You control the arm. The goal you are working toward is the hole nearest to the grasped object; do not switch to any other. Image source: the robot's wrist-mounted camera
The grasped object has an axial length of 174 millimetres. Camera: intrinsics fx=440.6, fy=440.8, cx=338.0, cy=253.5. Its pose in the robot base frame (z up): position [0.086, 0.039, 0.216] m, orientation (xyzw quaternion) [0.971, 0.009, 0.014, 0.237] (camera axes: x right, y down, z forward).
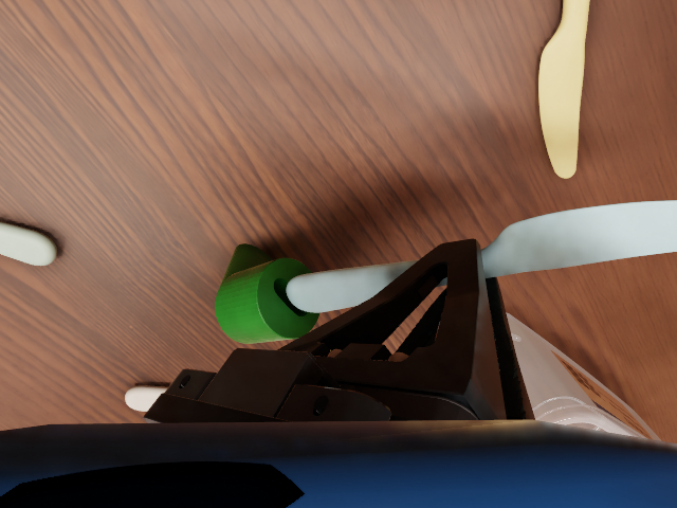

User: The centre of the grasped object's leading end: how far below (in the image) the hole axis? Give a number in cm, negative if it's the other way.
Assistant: -0.01
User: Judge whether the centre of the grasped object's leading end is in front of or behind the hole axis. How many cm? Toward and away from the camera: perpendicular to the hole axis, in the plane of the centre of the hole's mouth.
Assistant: In front, 0.03 cm
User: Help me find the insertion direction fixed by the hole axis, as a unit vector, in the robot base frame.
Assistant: [-0.66, -0.52, -0.54]
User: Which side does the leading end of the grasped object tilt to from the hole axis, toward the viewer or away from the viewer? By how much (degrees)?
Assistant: Toward, 10°
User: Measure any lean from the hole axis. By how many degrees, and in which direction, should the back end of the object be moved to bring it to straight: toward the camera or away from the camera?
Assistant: 10°, toward the camera
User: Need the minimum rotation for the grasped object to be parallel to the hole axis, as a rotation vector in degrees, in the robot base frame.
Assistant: [1, -8, 7]
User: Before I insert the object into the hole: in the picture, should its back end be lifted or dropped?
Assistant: Lifted
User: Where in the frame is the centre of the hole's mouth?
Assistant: [291, 297]
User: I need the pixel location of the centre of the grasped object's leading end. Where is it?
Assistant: [291, 297]
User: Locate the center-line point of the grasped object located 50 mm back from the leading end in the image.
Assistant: [381, 282]
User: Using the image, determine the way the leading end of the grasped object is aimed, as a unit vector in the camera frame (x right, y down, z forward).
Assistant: [-0.81, 0.18, 0.56]
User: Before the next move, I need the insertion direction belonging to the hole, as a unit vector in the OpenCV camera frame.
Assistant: [-0.69, 0.20, 0.70]
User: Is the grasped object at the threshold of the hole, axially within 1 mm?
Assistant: Yes
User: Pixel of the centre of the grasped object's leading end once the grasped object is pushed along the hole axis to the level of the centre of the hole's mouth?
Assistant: [290, 297]
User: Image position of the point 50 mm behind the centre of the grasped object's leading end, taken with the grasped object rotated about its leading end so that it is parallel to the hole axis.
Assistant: [368, 280]
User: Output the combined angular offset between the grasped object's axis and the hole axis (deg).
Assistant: 10°
